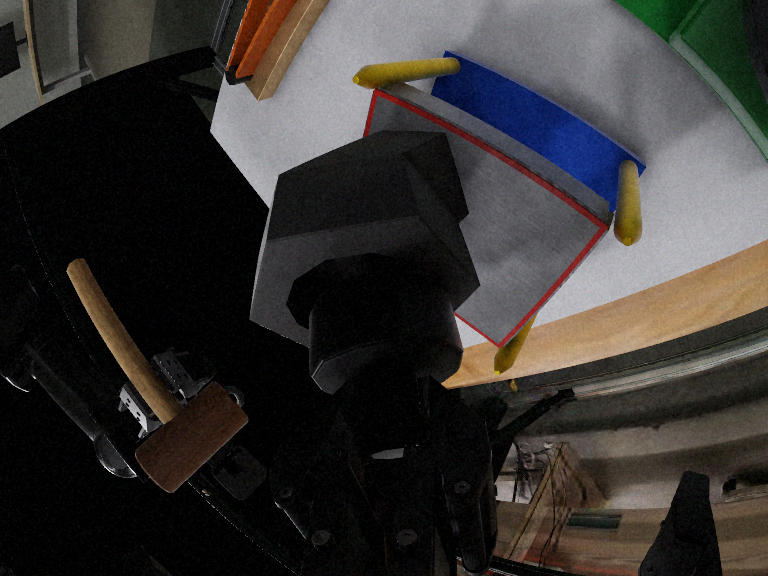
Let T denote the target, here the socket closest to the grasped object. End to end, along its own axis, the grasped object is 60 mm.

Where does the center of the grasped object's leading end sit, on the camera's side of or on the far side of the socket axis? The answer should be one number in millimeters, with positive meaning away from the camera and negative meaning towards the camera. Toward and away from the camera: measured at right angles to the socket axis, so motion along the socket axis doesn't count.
4

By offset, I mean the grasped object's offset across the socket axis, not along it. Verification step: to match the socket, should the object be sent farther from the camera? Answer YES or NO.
NO

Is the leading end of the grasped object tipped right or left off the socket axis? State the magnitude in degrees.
left, 1°
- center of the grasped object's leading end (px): (379, 311)
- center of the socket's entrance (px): (361, 304)
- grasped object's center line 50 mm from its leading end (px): (395, 426)
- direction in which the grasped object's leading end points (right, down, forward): [-0.12, -0.79, 0.60]
